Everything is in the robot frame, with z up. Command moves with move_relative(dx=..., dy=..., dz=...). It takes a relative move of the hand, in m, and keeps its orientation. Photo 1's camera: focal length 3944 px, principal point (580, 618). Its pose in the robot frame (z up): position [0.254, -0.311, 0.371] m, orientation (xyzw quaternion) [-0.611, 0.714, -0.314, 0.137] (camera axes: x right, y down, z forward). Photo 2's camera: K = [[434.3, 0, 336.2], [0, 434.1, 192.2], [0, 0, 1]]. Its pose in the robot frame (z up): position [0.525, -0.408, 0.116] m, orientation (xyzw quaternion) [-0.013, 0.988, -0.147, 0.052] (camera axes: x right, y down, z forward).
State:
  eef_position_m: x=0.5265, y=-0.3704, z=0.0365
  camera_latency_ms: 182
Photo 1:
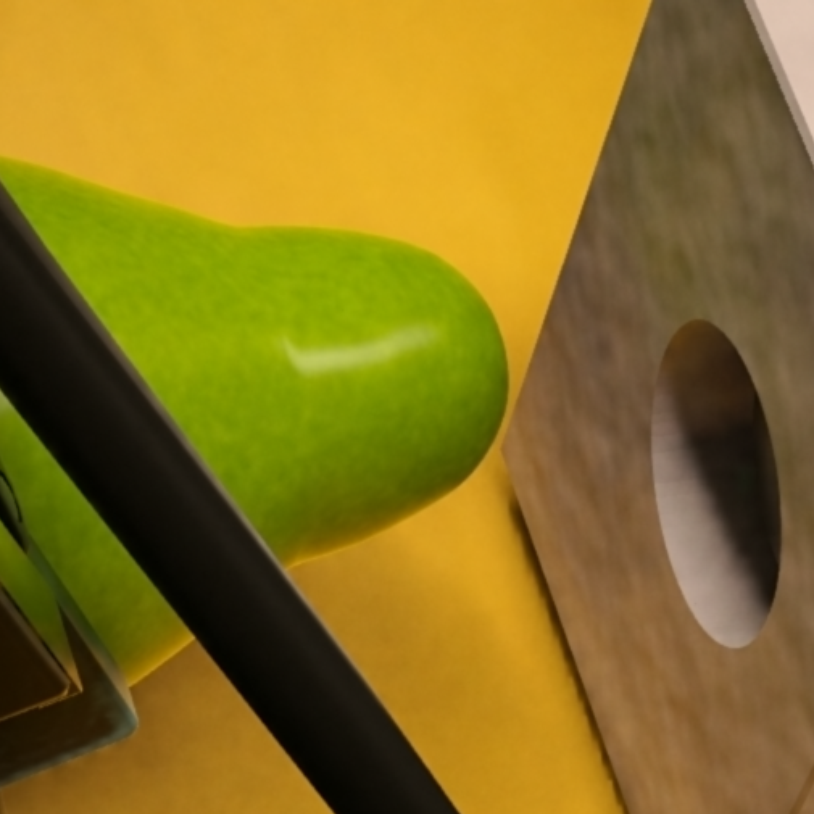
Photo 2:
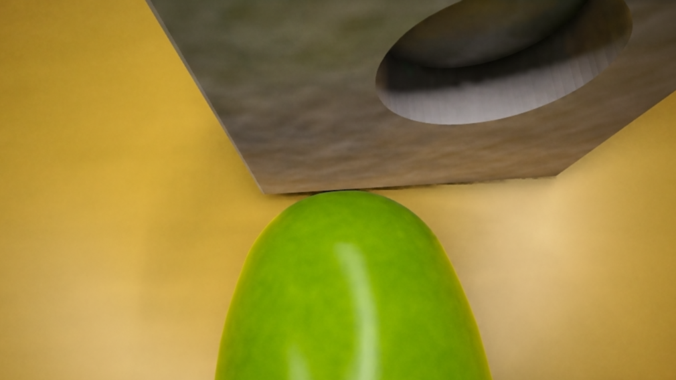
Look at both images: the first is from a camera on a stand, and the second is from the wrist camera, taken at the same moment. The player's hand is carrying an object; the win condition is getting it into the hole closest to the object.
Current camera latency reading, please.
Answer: 182 ms

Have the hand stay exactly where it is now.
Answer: move_relative(dx=0.0000, dy=0.0000, dz=0.0000)
